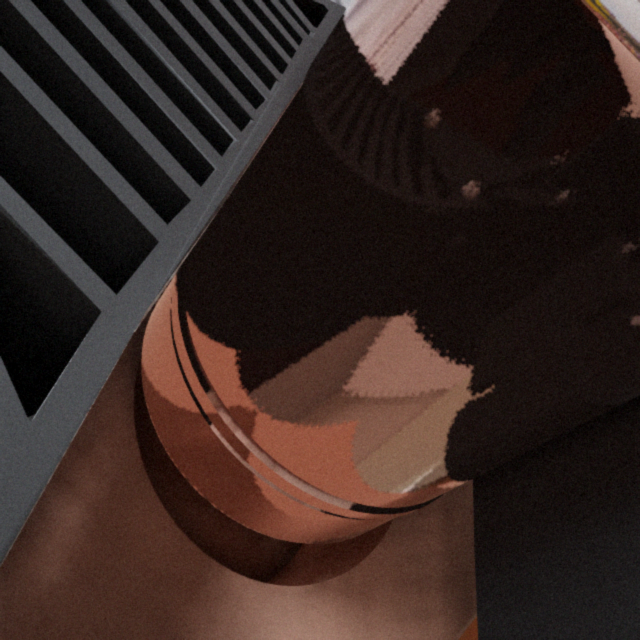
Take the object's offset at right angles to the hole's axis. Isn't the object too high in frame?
Yes

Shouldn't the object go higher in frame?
No

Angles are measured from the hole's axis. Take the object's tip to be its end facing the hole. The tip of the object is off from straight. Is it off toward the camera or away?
toward

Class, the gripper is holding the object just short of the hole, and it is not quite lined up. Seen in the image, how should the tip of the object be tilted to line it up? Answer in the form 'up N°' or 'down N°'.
up 7°

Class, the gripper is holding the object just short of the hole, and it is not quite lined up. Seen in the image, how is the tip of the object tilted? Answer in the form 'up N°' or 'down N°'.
down 7°
